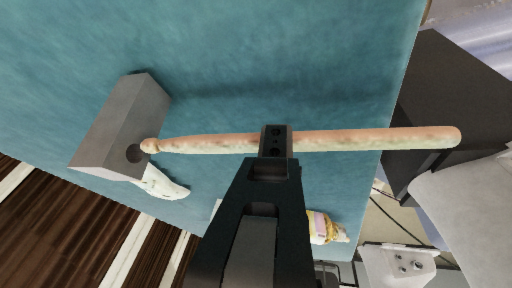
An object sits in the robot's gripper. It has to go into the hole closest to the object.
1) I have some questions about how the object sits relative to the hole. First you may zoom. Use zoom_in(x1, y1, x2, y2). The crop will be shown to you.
zoom_in(120, 90, 220, 190)
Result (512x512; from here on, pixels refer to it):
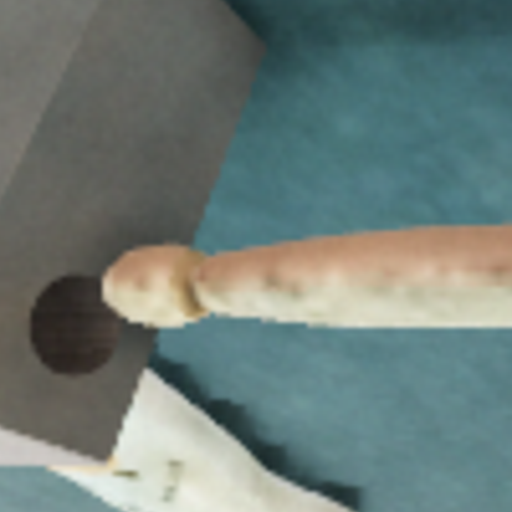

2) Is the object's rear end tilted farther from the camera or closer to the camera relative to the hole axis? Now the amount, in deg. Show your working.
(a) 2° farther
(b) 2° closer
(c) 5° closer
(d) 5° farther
Leading end at (109, 287)
50 mm back along its center line: (387, 278)
If it were straight, that would be at (374, 280)
The difference has a component of 14.5 px farther from the camera
At about 3.54 px/mm, that's 14.5 / 3.54 = 4.1 mm
Its rear end leans asin(4.1 / 50) = 5° that way, so its leading end points closer to the camera
Answer: d

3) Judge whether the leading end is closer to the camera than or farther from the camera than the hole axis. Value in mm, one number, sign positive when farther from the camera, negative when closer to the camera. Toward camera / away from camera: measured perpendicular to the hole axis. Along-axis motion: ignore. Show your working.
Leading end at (109, 287), hole at (77, 325)
Gap along the axis ≈ 2.1 mm
Pushed straight in, it lands at (99, 287)
Its miss has a component of 21.7 px farther from the camera
Scale that way ≈ 5.3 px/mm
Offset = 21.7 / 5.3 = 4.1 mm
Answer: +4.1

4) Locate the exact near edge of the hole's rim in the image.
(28, 327)

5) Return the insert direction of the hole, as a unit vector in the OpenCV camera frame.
[-0.98, 0.02, 0.22]

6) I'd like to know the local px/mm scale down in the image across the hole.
6.1

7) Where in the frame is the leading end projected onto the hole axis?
(88, 325)
